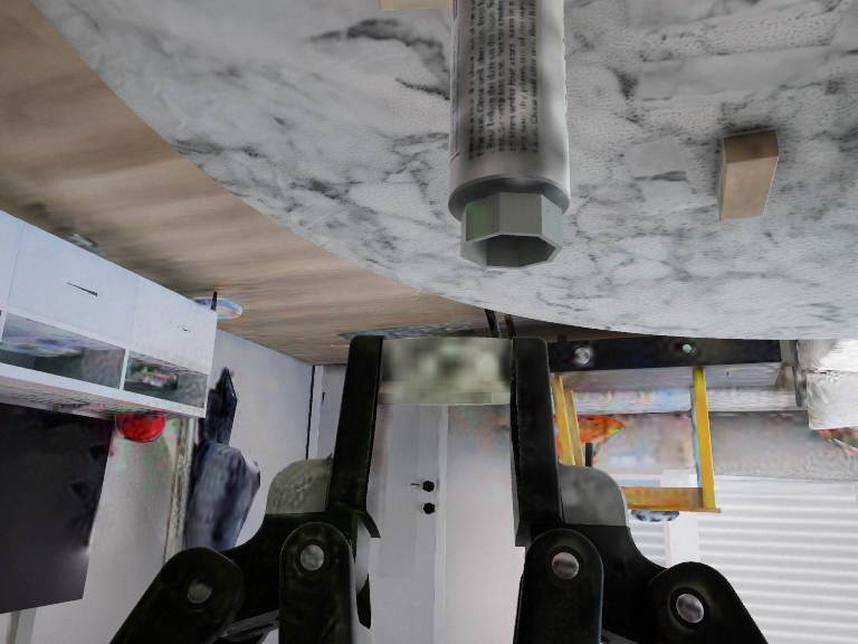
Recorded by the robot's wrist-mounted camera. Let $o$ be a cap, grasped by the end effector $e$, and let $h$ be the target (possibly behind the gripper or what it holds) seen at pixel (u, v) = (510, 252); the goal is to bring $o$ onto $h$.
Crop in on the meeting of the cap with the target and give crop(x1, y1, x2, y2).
crop(240, 110, 630, 500)
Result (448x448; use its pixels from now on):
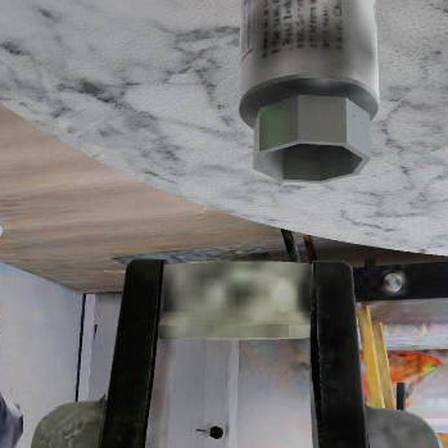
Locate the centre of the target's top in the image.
[310, 163]
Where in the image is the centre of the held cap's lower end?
[237, 265]
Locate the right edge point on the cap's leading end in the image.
[315, 265]
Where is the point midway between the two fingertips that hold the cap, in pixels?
[237, 280]
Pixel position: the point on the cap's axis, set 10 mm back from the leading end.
[237, 320]
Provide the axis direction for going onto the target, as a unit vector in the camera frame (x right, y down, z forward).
[0.03, -0.96, 0.27]
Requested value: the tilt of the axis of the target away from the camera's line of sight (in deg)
68°
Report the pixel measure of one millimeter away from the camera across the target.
1.9
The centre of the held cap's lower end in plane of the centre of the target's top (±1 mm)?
no
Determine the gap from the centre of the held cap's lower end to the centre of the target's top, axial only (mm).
23.0 mm
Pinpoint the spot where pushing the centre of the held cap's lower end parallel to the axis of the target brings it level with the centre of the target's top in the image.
[239, 149]
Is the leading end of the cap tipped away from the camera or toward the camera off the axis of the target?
toward
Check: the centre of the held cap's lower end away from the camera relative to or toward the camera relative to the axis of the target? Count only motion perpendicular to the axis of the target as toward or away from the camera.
toward
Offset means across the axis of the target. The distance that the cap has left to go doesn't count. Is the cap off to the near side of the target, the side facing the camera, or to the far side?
near
